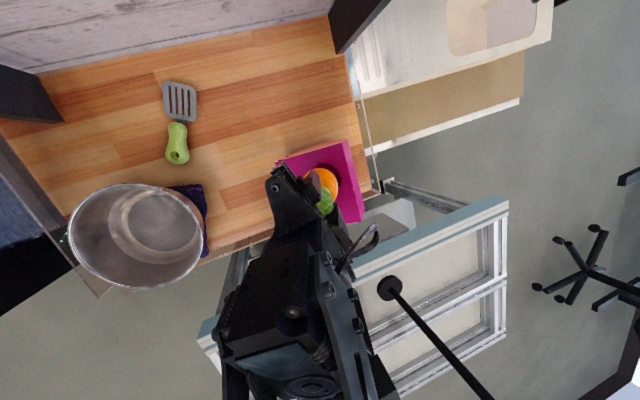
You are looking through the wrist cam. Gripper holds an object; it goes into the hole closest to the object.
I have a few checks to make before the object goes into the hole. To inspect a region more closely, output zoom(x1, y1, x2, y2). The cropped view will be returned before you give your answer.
zoom(250, 130, 350, 230)
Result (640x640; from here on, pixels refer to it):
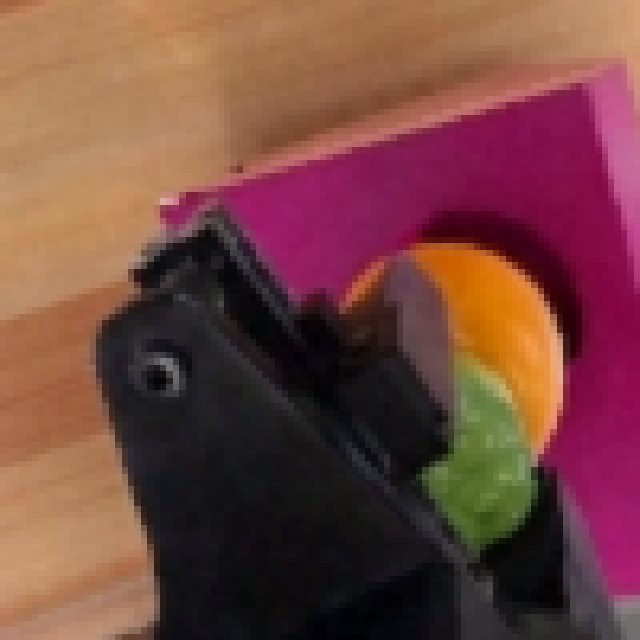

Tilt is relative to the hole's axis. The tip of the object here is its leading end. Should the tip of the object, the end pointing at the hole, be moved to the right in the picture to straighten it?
Yes

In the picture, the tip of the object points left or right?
left

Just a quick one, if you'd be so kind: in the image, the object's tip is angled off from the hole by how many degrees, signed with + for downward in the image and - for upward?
-8°

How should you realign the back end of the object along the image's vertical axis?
Tilt it up

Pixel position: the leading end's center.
[447, 346]

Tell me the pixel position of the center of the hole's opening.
[474, 321]

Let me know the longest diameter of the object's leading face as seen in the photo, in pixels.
224

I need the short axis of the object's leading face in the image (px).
202

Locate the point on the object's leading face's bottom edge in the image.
[448, 444]

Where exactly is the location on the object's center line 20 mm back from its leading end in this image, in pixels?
[441, 403]

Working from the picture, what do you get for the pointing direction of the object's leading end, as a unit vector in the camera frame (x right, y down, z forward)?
[0.05, -0.50, 0.86]

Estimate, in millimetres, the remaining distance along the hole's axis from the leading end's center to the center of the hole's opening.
Can't tell exactly at this size: probably 0 to 19 mm. A closer look would help.

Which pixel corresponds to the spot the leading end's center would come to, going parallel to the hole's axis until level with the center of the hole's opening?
[470, 321]

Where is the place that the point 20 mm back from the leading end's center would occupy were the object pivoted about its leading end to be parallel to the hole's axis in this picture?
[411, 384]

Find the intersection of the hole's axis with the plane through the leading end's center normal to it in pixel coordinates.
[450, 345]
